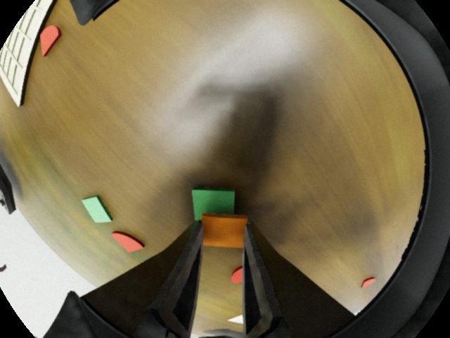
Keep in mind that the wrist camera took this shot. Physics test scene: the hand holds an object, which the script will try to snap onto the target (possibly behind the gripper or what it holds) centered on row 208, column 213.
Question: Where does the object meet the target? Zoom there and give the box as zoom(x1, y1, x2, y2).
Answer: zoom(140, 150, 270, 280)
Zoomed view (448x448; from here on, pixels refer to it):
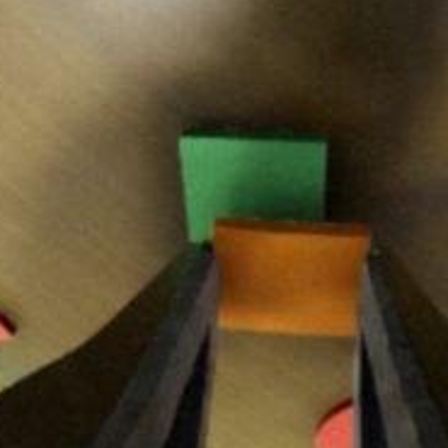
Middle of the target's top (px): [253, 199]
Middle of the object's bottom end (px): [289, 274]
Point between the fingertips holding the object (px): [289, 275]
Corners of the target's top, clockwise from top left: [177, 135], [327, 142], [322, 255], [190, 246]
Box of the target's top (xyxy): [177, 135, 327, 255]
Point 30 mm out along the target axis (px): [227, 331]
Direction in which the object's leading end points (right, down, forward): [0.06, -0.44, 0.90]
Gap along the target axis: 9.2 mm
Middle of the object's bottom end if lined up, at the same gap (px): [246, 233]
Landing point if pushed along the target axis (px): [293, 239]

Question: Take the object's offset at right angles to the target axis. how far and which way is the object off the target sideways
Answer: 8.1 mm right

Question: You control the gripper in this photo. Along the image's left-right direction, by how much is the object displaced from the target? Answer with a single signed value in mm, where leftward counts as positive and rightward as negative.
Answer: -8.1 mm

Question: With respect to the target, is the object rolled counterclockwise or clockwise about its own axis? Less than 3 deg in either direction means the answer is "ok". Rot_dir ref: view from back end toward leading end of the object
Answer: ok

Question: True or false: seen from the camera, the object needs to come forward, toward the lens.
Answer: True

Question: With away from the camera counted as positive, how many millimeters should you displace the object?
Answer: -7.9 mm

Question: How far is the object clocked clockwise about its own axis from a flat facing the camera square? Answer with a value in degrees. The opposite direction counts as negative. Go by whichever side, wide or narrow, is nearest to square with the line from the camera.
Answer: -2
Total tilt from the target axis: 1 deg
